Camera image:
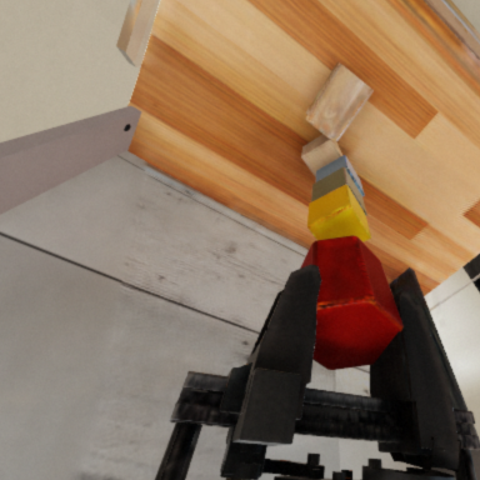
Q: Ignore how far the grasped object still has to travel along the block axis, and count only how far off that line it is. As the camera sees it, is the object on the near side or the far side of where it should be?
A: the far side
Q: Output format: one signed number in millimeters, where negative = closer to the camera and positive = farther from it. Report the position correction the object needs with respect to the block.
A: -2
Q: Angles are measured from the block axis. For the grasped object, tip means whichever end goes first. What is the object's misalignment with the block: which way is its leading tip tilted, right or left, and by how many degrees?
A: Left, 2 degrees
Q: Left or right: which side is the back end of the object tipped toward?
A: Right
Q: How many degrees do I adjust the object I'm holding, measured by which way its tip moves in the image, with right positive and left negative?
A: 2°
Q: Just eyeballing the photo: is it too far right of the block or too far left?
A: It's too far left.
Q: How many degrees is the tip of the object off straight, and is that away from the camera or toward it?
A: 3°, away from the camera
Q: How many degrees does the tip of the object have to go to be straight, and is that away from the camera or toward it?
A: 3°, toward the camera
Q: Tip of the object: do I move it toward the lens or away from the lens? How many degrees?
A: Toward the lens, 3°
